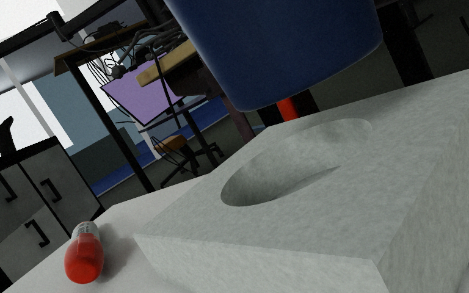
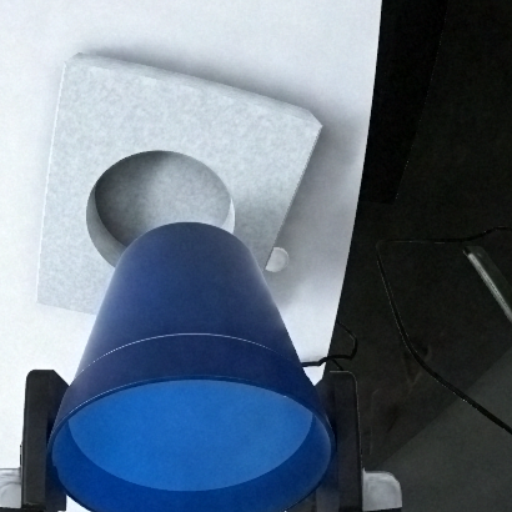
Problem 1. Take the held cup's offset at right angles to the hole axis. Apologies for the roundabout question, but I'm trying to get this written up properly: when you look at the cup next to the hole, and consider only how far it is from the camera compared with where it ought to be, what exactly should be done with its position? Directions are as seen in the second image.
Move it closer to the camera
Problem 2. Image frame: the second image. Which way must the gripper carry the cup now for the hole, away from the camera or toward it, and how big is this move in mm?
Toward the camera, 14.1 mm.
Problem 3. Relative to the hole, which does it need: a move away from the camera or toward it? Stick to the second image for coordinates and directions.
toward
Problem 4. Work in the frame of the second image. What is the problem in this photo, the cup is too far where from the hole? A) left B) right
B
